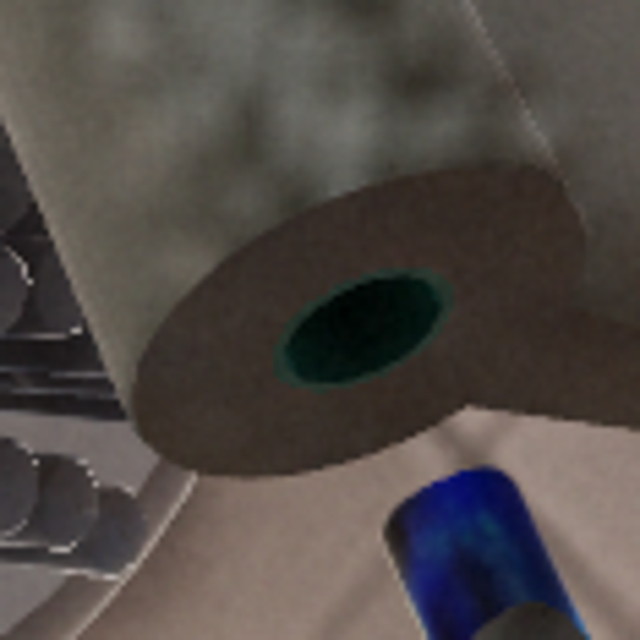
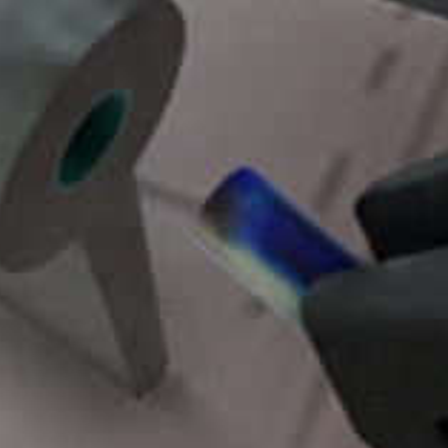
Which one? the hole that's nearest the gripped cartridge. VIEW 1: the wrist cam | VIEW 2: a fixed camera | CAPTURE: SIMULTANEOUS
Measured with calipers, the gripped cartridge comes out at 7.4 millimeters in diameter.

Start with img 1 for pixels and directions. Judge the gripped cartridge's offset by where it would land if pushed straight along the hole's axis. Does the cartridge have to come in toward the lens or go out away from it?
out
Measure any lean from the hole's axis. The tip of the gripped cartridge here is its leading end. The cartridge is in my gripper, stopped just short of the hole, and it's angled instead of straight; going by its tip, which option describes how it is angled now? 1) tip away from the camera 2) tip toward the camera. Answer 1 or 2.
2
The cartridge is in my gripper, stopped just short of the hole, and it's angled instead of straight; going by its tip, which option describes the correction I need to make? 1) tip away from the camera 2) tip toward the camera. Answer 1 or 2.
1
